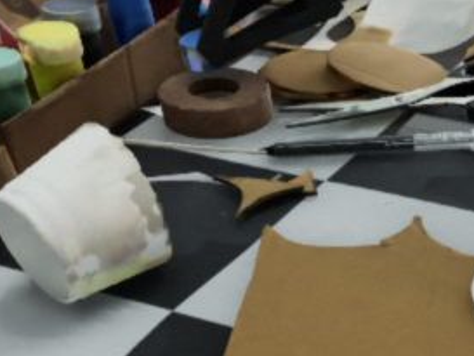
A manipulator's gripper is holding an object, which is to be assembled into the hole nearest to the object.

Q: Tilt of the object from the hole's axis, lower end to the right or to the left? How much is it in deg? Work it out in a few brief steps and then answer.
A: Lower end at (210, 60)
10 mm back along its center line: (204, 41)
If it were straight, that would be at (206, 41)
The difference has a component of 1.8 px to the left
At about 1.82 px/mm, that's 1.8 / 1.82 = 1.0 mm
Its back end leans asin(1.0 / 10) = 6° that way, so its lower end points to the right
Final answer: Right, 6 deg
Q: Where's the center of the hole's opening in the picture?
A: (213, 87)
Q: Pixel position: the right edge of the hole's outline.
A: (240, 85)
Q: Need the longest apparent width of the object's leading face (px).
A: 51 px
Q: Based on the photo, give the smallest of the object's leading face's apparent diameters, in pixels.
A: 21 px
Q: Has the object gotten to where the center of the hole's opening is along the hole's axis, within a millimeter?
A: No
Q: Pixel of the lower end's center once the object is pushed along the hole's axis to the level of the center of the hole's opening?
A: (213, 76)
